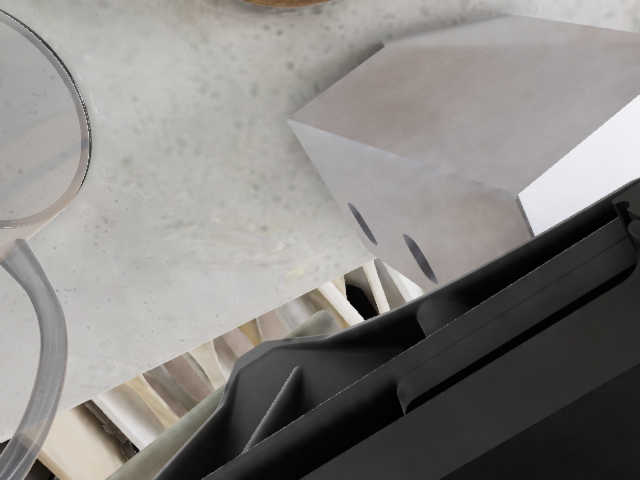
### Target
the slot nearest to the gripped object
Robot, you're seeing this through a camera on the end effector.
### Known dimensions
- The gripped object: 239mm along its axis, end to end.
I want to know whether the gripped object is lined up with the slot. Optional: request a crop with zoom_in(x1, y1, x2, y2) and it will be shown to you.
zoom_in(250, 130, 480, 360)
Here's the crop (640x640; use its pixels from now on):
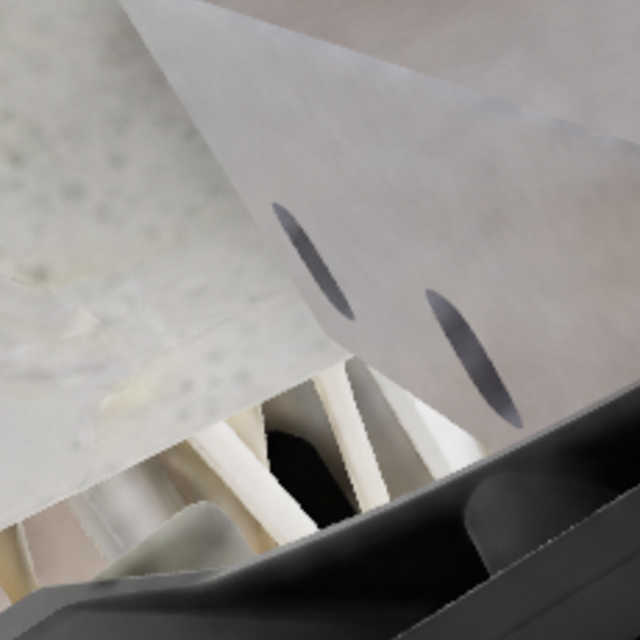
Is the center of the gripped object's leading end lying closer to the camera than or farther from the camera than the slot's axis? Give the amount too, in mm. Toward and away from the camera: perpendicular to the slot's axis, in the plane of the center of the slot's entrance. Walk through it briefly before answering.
Leading end at (249, 548), slot at (474, 360)
Gap along the axis ≈ 35.4 mm
Pushed straight in, it lands at (488, 352)
Its miss has a component of 15.5 px closer to the camera
Scale that way ≈ 2.24 px/mm
Offset = 15.5 / 2.24 = 6.9 mm
So: closer, 6.9 mm
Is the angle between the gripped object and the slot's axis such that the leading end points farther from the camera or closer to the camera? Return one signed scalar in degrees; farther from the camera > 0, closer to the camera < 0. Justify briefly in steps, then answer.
If it were straight, the gripped object would be seen about 86° from end-on
It's seen about 85° from end-on
Its tail end leans 86 - 85 = 1° closer to the camera, so its leading end points farther from the camera
So: +1
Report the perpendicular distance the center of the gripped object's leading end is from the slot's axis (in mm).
6.9 mm
